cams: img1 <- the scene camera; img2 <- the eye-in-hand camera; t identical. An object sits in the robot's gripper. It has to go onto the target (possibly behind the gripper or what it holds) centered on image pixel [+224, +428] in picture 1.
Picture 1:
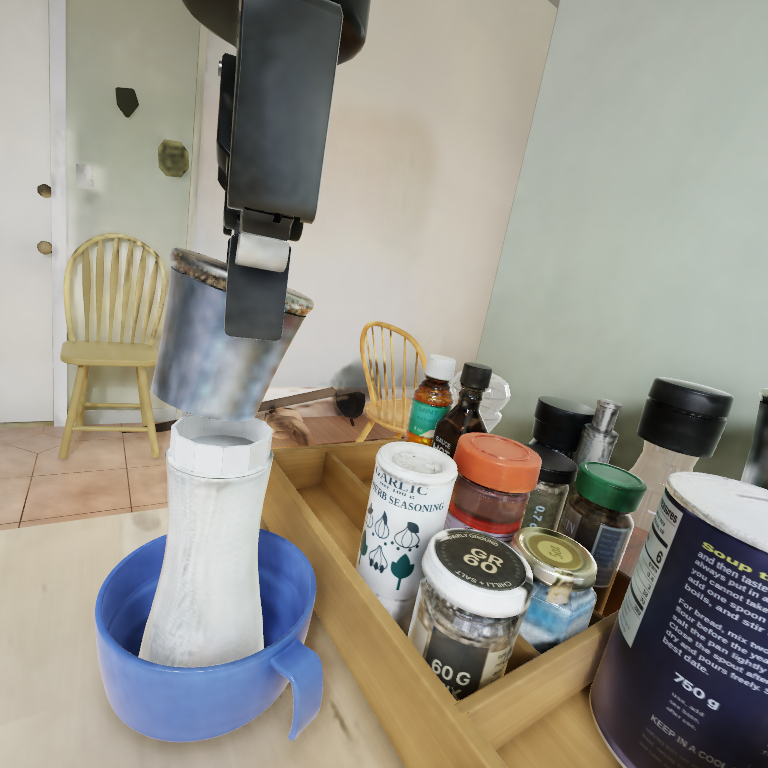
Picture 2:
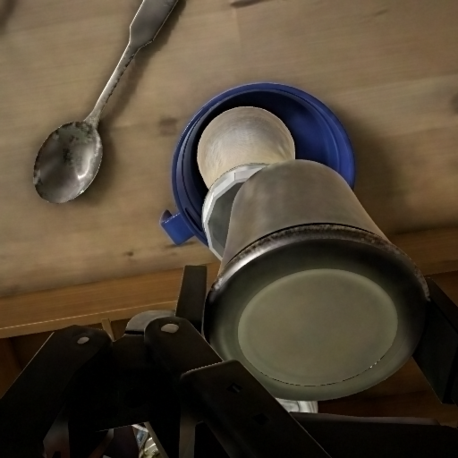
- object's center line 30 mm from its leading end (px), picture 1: (225, 341)
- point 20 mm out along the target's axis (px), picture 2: (261, 245)
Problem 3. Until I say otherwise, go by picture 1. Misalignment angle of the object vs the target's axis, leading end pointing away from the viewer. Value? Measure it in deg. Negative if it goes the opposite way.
-1
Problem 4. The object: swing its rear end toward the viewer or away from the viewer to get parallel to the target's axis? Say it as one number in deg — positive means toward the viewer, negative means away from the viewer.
1
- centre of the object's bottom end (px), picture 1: (206, 400)
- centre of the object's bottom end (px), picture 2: (292, 216)
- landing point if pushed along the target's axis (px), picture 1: (204, 417)
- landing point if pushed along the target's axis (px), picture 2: (290, 208)
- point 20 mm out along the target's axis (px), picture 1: (228, 386)
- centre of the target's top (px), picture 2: (257, 227)
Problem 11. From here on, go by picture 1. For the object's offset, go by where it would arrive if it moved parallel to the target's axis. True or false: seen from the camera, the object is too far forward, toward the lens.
False
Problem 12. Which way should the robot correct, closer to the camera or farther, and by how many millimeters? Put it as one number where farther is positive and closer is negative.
-12.2 mm
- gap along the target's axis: 8.9 mm
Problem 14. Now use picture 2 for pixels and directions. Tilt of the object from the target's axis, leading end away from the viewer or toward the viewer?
toward
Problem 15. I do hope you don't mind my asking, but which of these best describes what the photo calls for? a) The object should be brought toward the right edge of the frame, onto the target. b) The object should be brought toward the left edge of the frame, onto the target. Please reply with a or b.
b
